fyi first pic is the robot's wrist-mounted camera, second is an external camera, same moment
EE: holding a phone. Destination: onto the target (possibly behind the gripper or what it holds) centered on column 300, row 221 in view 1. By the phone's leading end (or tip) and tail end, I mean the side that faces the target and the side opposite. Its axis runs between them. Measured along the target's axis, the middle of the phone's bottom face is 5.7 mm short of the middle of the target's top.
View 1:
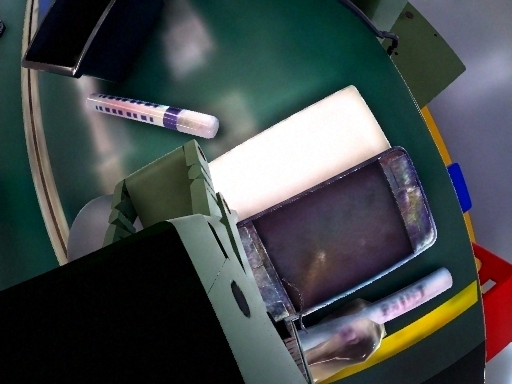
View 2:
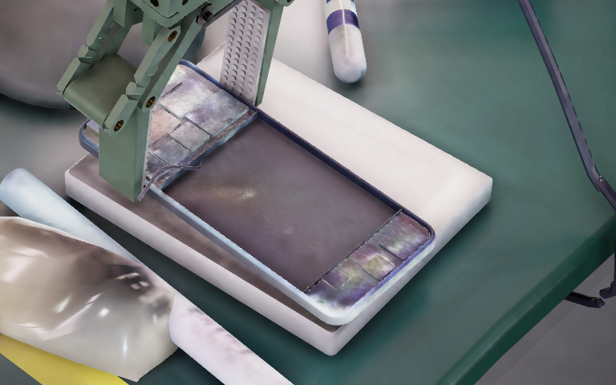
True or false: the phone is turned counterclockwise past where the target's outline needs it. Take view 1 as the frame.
False
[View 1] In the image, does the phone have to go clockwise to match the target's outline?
No.
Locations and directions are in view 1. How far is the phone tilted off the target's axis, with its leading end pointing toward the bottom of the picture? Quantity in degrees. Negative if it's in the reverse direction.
+1
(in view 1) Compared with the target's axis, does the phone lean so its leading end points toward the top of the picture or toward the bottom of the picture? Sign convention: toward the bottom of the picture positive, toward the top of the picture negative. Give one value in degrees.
+1
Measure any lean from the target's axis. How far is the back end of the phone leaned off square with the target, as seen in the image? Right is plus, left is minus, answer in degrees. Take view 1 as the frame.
2°
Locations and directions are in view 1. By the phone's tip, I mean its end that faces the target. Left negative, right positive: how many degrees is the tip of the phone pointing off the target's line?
-2°
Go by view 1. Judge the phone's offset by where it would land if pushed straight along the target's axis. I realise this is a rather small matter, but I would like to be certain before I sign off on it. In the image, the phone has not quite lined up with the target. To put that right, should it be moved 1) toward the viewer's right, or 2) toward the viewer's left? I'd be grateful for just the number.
2
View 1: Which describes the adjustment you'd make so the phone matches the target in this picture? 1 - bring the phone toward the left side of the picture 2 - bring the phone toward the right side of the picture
1
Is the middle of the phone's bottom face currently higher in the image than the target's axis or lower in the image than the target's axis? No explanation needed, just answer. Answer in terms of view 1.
lower
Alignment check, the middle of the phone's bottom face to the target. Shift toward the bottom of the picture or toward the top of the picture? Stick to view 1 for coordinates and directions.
up
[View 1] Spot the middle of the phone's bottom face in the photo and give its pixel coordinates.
(315, 249)
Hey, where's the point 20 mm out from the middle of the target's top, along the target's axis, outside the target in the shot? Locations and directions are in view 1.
(302, 226)
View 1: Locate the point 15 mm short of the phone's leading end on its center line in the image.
(319, 254)
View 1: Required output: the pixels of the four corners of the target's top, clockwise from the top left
(157, 195), (353, 83), (433, 241), (242, 341)
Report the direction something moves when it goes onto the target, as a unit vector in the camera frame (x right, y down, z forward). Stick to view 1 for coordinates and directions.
[0.12, -0.02, 0.99]
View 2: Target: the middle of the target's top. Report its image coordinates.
(279, 174)
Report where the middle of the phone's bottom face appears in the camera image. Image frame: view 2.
(253, 190)
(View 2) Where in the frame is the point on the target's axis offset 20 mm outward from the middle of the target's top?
(280, 145)
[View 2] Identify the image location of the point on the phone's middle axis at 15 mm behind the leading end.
(255, 169)
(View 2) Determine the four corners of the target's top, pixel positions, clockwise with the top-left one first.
(62, 172), (232, 33), (494, 177), (333, 337)
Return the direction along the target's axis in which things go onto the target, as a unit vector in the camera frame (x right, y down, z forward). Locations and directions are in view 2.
[-0.03, 0.69, 0.72]
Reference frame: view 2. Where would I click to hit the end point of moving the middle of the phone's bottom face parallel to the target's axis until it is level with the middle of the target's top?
(253, 199)
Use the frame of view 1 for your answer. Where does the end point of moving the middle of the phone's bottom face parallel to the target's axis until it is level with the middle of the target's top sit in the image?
(314, 247)
